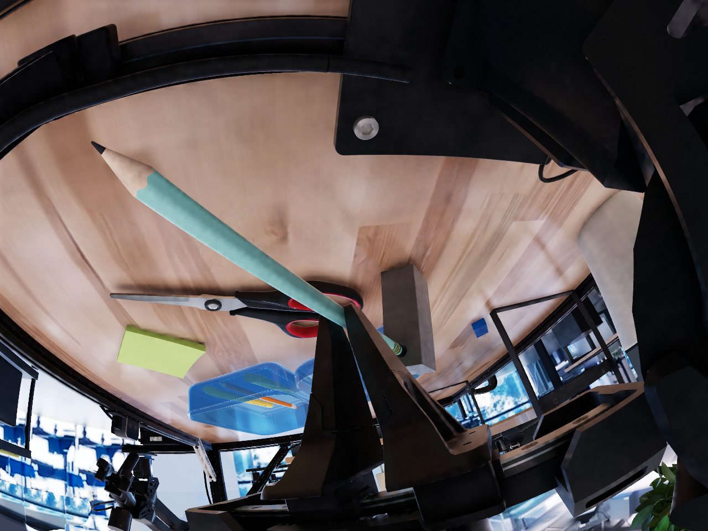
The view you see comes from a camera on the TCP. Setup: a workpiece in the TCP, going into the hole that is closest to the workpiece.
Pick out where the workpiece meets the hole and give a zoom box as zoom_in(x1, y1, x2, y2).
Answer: zoom_in(340, 300, 440, 400)
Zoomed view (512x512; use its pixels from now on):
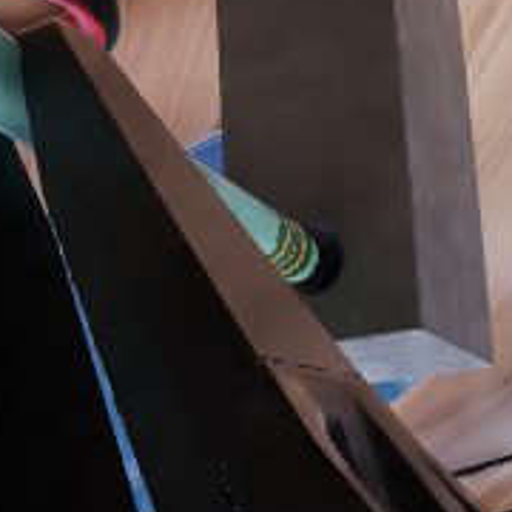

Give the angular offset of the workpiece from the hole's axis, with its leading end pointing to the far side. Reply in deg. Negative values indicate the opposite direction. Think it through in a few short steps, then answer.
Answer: Leading end at (296, 258)
10 mm back along its center line: (273, 245)
If it were straight, that would be at (266, 242)
The difference has a component of 7.2 px to the near side
At about 7.35 px/mm, that's 7.2 / 7.35 = 1.0 mm
Its tail end leans asin(1.0 / 10) = 6° that way, so its leading end points to the far side
So: 6

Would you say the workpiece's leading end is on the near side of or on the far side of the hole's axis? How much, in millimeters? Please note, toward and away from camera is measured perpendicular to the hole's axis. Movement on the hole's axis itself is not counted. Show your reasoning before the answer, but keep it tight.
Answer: Leading end at (296, 258), hole at (306, 259)
Gap along the axis ≈ 1.8 mm
Pushed straight in, it lands at (301, 261)
Its miss has a component of 3.3 px to the far side
Scale that way ≈ 7.05 px/mm
Offset = 3.3 / 7.05 = 0.5 mm
So: Far side, 0.5 mm
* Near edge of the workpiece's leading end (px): (317, 269)
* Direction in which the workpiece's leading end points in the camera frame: [0.41, 0.41, 0.81]
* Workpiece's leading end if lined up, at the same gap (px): (301, 256)
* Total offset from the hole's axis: 0.7 mm
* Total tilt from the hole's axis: 6°
